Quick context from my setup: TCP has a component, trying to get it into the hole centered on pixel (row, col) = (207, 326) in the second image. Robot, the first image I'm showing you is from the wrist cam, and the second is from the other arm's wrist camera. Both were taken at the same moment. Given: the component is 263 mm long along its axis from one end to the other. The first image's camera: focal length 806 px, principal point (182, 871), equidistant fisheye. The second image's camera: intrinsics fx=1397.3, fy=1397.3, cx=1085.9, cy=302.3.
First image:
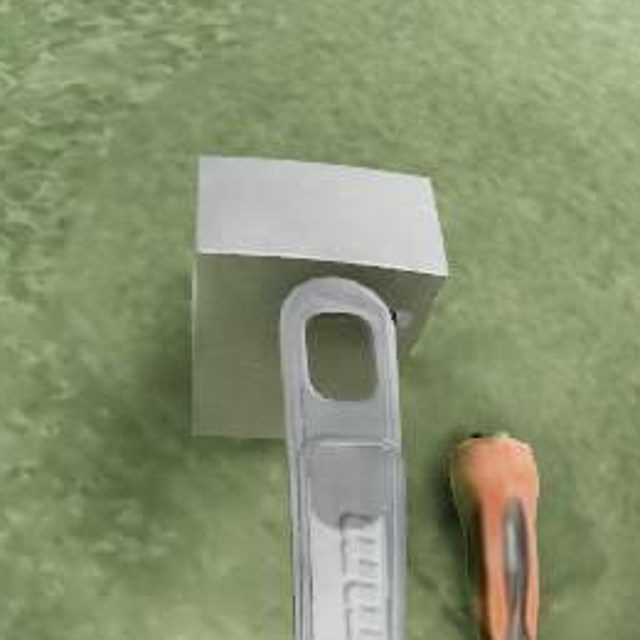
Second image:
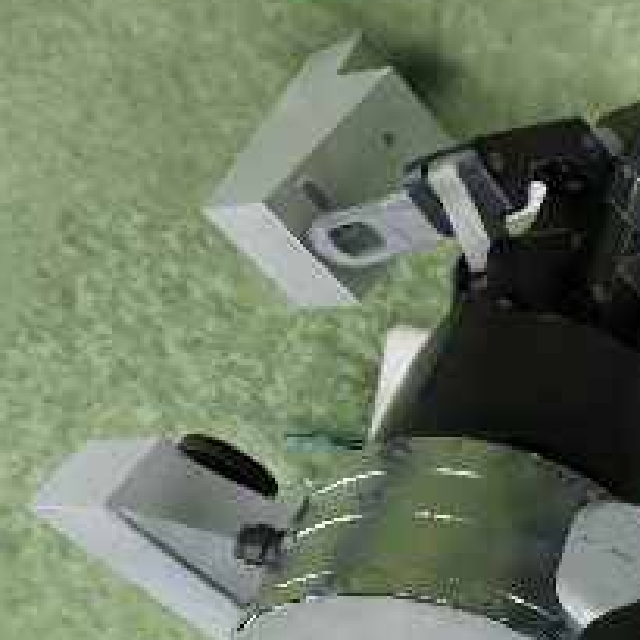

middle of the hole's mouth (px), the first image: (347, 312)
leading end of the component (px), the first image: (332, 280)
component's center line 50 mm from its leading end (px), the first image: (344, 489)
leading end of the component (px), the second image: (319, 248)
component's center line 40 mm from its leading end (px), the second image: (399, 225)
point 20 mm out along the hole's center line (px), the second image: (361, 203)
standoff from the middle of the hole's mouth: 4.7 mm
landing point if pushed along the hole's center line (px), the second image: (311, 249)
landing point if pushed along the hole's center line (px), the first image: (331, 265)
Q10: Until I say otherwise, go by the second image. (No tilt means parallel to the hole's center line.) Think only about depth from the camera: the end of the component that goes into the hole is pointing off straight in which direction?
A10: Toward the camera
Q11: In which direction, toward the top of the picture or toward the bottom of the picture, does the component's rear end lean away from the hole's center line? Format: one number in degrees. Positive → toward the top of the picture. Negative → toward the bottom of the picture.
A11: 8.4
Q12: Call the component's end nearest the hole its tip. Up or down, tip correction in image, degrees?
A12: Up 8.4°
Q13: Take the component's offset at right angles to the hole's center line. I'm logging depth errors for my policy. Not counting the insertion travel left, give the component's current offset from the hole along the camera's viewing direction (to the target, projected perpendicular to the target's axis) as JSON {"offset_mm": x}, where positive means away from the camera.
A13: {"offset_mm": -9.1}
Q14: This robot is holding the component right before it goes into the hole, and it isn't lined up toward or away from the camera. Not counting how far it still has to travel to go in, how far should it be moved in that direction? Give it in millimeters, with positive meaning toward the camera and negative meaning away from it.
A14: -9.1 mm
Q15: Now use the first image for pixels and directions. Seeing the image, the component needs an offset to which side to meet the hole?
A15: The right
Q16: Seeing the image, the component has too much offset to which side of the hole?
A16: The left
